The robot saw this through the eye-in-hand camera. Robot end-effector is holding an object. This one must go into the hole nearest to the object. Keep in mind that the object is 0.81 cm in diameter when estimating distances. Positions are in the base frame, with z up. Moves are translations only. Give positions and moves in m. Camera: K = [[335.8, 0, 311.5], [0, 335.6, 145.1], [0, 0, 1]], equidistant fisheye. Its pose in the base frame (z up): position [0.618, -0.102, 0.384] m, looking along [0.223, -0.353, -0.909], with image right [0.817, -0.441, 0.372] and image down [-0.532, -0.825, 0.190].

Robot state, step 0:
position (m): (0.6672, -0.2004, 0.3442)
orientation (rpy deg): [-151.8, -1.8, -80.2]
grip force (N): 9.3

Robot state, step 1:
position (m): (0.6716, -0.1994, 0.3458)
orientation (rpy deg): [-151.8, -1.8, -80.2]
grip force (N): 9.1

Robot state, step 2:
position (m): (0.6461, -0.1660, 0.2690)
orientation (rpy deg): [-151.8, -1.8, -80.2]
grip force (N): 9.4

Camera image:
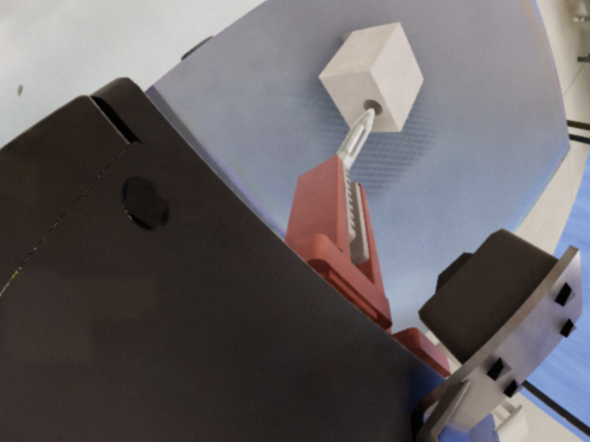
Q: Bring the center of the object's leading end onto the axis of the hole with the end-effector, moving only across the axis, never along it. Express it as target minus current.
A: (-0.0012, -0.0032, -0.0044)
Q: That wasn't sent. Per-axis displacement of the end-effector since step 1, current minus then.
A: (-0.0255, 0.0334, -0.0768)
